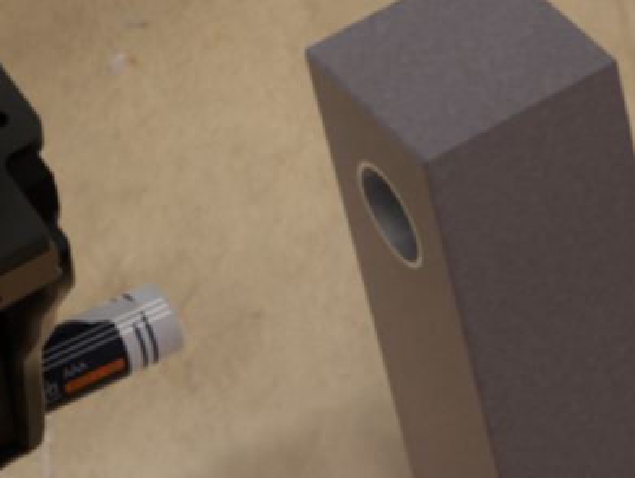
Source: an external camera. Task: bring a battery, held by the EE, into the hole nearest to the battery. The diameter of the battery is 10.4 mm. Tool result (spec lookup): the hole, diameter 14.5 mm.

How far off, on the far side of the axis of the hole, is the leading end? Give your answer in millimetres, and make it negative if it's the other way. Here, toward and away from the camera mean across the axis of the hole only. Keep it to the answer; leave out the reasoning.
7.2

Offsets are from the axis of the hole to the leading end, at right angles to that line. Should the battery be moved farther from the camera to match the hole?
No

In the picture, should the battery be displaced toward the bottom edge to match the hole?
Yes

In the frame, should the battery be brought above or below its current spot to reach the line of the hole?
Below

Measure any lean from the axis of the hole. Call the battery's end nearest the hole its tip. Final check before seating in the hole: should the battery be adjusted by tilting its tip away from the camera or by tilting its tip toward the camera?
It should be adjusted by tilting its tip 4° toward the camera.

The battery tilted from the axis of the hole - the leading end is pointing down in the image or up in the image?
Down

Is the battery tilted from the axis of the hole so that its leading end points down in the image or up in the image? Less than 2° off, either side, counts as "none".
Down
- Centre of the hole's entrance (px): (389, 214)
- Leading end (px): (166, 316)
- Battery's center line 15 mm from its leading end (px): (70, 361)
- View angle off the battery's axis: 72°
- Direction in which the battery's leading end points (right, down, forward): [0.85, -0.38, 0.35]
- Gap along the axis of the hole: 32.4 mm
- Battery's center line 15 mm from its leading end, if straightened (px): (71, 367)
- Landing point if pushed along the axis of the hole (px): (369, 208)
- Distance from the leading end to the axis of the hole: 7.5 mm
